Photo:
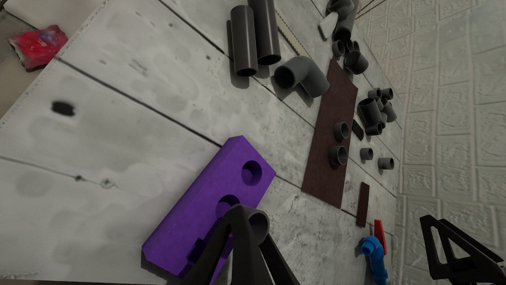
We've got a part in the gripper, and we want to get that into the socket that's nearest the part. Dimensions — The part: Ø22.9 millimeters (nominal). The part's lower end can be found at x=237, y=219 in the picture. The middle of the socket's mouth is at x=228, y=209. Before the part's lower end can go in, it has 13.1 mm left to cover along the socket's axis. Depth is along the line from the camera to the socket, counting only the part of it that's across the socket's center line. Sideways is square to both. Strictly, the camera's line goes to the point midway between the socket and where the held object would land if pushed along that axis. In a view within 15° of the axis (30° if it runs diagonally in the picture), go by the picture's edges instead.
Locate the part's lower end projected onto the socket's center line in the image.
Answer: x=237, y=212

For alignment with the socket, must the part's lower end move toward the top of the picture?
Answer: yes

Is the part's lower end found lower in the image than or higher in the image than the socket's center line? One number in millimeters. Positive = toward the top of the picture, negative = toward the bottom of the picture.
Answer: -4.1

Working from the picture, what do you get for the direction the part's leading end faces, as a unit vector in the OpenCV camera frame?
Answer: [-0.61, 0.07, 0.79]

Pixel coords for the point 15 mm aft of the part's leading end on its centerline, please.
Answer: x=249, y=224

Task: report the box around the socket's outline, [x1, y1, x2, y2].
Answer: [215, 194, 240, 224]

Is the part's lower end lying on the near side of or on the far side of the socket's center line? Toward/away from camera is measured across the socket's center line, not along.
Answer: far side

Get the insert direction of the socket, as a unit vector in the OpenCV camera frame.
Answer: [-0.60, 0.08, 0.80]

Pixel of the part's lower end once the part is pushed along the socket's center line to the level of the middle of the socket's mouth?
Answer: x=229, y=215

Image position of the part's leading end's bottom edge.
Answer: x=231, y=234

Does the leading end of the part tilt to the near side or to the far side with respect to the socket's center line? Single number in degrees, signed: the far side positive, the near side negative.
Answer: -0.5
